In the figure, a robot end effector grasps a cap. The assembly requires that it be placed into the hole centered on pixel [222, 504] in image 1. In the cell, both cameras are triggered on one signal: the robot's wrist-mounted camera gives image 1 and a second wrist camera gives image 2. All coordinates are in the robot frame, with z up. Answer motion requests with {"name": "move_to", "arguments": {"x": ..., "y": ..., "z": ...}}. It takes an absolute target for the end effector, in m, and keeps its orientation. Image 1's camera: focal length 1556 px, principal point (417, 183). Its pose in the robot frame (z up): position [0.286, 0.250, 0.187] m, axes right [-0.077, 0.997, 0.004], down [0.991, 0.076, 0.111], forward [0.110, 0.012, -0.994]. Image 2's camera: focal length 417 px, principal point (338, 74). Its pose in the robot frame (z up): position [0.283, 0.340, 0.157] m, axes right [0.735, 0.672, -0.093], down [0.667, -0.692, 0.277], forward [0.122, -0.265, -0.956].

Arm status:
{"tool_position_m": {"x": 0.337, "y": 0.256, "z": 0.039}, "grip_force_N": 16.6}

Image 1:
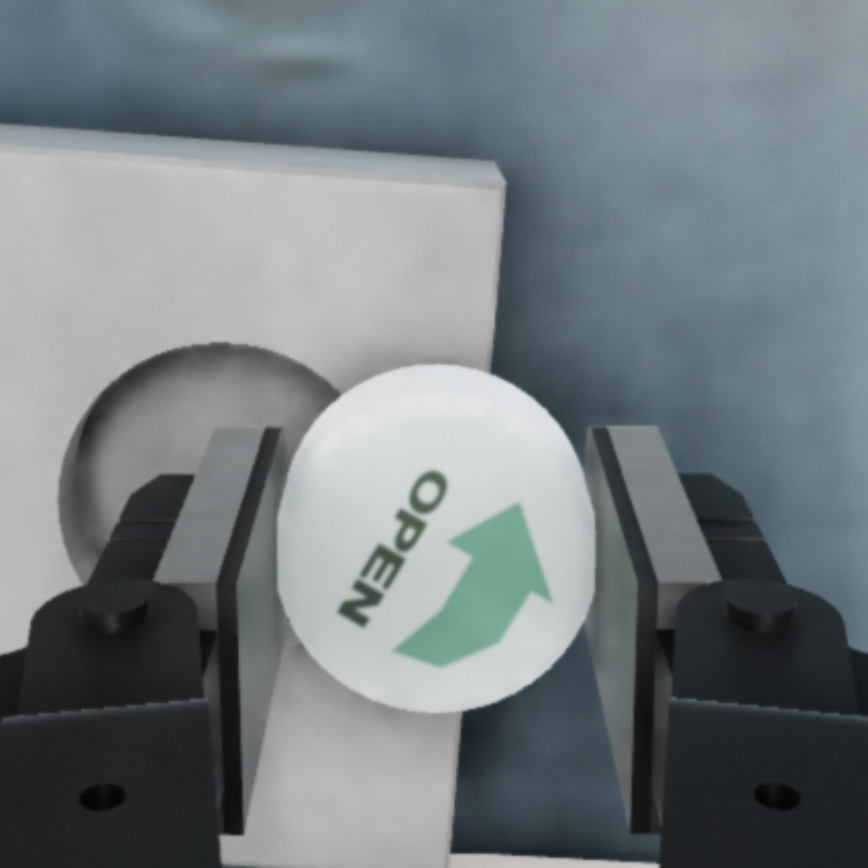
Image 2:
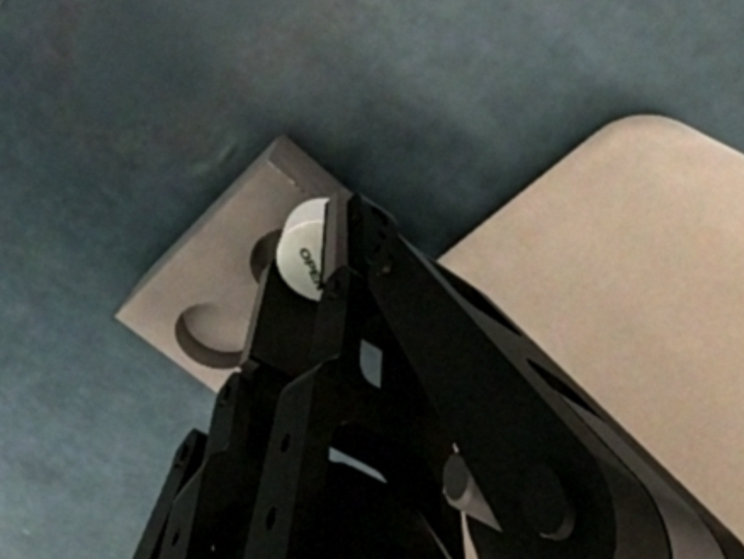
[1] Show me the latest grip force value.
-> 16.6 N
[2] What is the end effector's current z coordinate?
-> 0.039 m
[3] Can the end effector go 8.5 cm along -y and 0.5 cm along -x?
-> {"name": "move_to", "arguments": {"x": 0.332, "y": 0.171, "z": 0.039}}
